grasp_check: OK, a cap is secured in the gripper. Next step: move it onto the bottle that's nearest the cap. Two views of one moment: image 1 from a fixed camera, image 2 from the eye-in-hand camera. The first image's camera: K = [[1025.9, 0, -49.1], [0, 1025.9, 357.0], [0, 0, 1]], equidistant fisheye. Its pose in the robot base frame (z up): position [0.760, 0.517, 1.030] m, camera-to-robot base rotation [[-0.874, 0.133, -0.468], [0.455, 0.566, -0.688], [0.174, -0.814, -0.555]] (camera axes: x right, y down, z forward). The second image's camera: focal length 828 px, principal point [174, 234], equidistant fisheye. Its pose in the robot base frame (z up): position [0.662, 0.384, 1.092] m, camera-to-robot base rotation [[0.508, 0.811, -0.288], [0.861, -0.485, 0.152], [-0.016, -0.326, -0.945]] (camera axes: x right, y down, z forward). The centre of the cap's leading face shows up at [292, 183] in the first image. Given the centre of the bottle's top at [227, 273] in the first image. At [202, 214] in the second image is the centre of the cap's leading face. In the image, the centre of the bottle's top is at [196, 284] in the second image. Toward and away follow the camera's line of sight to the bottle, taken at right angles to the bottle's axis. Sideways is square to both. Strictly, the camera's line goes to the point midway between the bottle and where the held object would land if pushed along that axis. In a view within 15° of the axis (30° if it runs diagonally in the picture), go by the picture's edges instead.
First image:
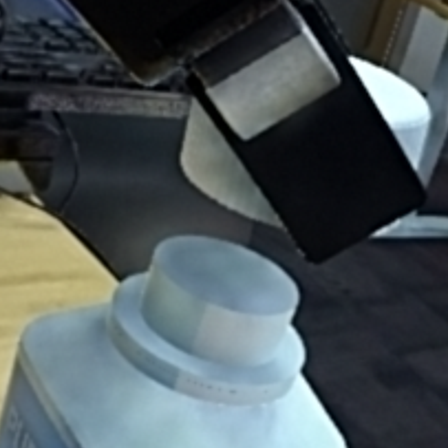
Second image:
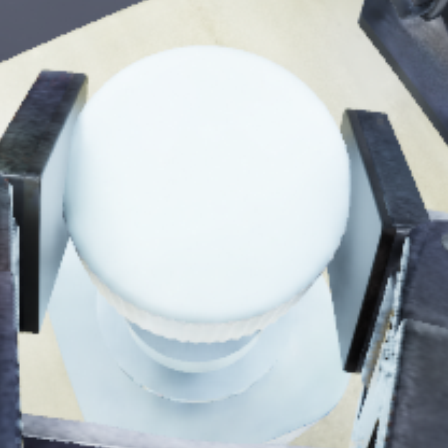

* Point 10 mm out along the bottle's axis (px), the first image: [244, 225]
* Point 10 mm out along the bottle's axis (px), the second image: [197, 268]
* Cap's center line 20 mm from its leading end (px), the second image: [206, 176]
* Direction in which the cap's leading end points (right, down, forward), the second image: [0.00, 0.23, 0.97]
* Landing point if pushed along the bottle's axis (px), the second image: [200, 253]
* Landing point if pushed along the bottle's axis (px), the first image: [257, 281]
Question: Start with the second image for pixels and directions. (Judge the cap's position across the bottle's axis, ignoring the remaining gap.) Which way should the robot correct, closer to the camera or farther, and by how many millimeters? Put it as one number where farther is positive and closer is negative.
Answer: -6 mm
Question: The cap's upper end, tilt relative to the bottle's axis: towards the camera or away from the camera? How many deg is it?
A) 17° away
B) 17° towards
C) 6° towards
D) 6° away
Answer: C
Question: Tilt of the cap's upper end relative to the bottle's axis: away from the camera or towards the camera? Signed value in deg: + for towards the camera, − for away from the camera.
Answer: 6
